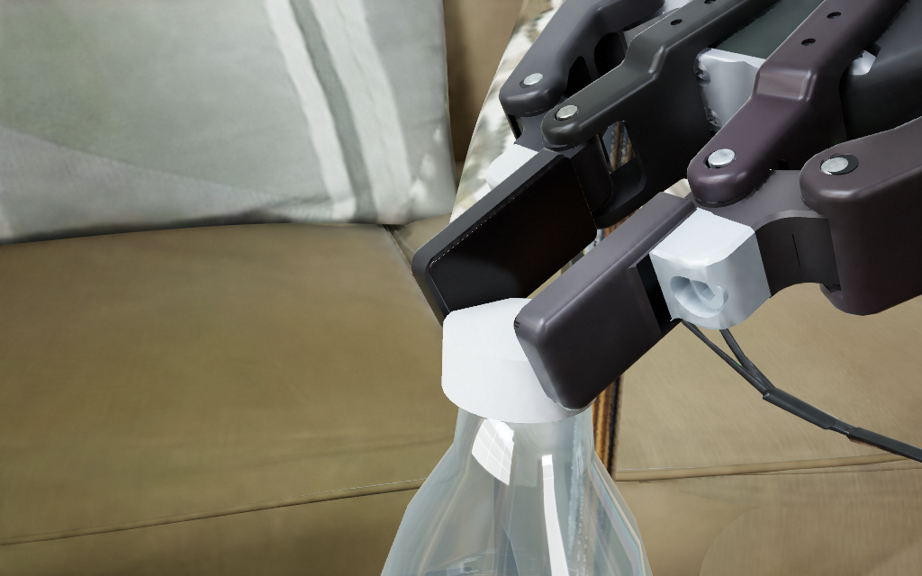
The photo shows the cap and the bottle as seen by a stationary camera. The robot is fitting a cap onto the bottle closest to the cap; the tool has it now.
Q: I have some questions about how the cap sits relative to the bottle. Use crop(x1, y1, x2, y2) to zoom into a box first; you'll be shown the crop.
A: crop(360, 290, 640, 570)
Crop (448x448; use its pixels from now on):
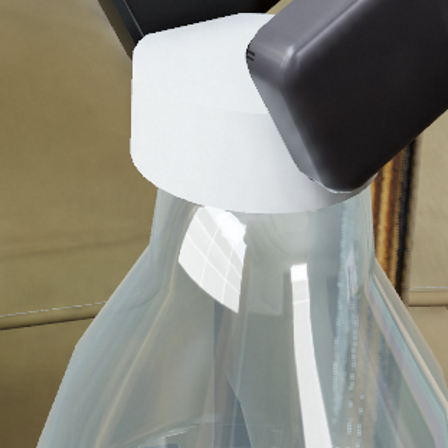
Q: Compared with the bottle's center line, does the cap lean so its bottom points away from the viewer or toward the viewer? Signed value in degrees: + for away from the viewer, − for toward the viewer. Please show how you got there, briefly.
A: If it were straight, the cap would be seen about 63° from end-on
It's seen about 63° from end-on
Its back end leans 63 - 63 = 0°
Answer: 0
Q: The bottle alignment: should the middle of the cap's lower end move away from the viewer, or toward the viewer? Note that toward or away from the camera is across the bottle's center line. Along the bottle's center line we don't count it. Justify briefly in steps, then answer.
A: Bottom at x=254, y=152, bottle at x=265, y=170
Gap along the axis ≈ 2.8 mm
Pushed straight on, it lands at x=253, y=173
Its miss has a component of 4.2 px toward the viewer
Scale that way ≈ 3.88 px/mm
Offset = 4.2 / 3.88 = 1.1 mm
Answer: away
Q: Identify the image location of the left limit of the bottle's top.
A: x=159, y=164
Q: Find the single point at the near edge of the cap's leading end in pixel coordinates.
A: x=251, y=213
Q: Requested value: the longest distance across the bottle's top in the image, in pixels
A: 210
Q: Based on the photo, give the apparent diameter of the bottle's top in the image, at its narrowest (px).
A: 98
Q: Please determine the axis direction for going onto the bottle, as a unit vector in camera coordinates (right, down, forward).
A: [-0.02, 0.93, 0.36]
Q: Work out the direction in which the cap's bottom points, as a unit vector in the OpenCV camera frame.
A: [-0.03, 0.93, 0.35]
